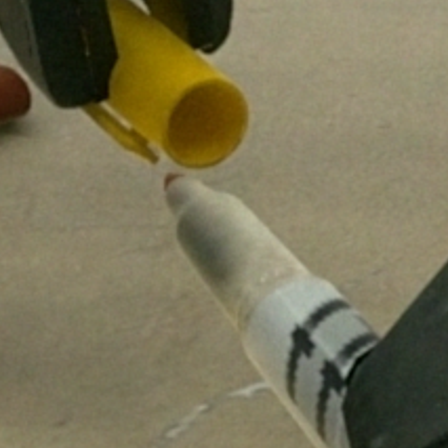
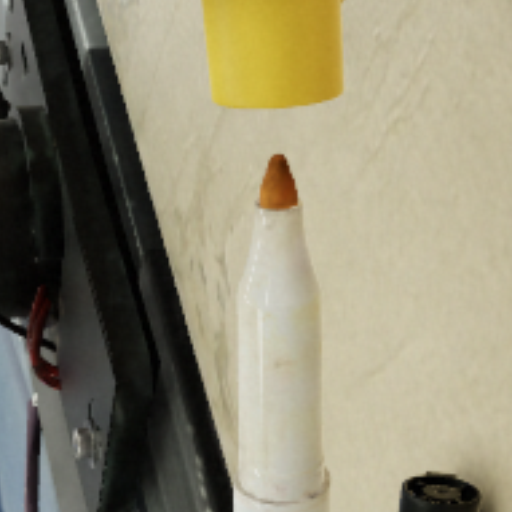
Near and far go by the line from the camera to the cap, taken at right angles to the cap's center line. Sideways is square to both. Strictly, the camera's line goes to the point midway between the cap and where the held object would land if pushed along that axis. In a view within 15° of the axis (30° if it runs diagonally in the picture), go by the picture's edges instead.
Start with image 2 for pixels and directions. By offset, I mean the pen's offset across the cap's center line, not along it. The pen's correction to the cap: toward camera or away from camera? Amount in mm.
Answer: Toward camera, 8 mm.
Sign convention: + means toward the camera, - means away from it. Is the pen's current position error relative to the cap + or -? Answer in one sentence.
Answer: The error is -.
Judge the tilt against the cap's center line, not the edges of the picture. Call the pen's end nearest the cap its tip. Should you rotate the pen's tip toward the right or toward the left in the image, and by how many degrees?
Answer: Toward the left, 3°
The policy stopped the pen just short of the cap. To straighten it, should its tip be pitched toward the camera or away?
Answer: Its tip should be pitched away from the camera.
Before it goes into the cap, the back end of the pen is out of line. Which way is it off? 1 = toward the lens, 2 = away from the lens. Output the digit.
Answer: 2
